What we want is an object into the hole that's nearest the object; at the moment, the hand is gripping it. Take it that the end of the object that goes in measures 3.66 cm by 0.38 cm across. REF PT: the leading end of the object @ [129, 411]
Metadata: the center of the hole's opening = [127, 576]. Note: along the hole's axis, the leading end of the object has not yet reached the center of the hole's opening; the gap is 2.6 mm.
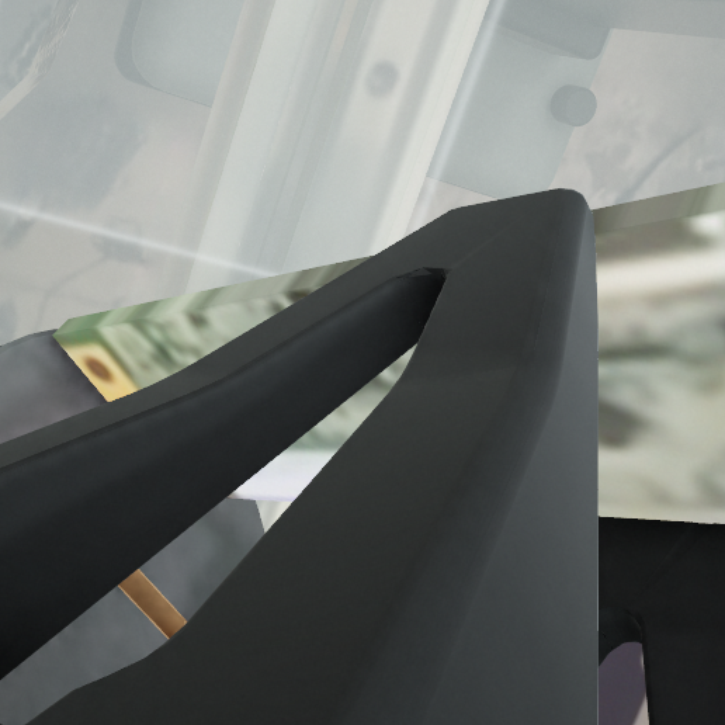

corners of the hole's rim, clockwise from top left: [57, 482], [200, 638], [192, 662], [43, 505]
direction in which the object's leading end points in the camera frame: [-0.71, 0.12, 0.69]
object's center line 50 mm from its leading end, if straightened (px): [401, 314]
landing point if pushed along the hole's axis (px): [117, 415]

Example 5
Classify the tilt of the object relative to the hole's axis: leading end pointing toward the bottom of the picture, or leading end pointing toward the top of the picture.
up

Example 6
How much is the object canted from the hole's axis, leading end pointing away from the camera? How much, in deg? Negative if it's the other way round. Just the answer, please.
16.4

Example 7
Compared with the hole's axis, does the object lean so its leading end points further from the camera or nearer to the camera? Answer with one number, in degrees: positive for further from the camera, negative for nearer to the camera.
16.4

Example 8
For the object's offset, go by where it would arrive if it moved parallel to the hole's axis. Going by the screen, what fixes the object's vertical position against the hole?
Bring it lower

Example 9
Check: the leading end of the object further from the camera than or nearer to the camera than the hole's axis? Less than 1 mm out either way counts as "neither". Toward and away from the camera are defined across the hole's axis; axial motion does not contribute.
further

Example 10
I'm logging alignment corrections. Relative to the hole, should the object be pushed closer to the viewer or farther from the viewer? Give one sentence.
It should be pushed closer to the viewer.
